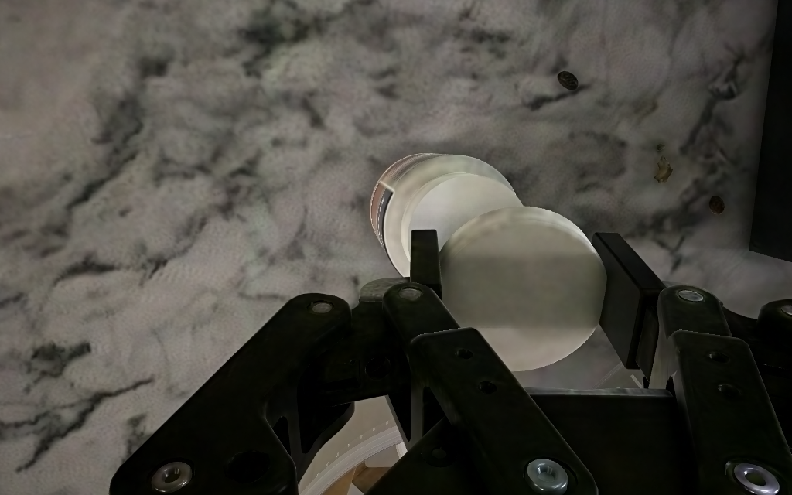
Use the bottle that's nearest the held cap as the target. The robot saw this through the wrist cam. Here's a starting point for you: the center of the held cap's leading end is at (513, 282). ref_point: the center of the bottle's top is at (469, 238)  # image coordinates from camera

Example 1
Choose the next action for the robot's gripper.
Swing the held cap's back end 7 degrees right and 16 degrees up in the image, pivoting on its leading end. Move the held cap 6.2 mm left and 8.5 mm up in the image. Then guide it straight on.
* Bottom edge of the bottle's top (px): (468, 299)
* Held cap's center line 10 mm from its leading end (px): (519, 300)
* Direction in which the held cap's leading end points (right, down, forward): [0.01, -0.43, 0.90]
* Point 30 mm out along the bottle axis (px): (495, 255)
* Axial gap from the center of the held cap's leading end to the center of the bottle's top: 27.8 mm
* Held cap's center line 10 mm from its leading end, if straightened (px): (524, 291)
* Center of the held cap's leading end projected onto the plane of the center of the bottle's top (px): (487, 263)
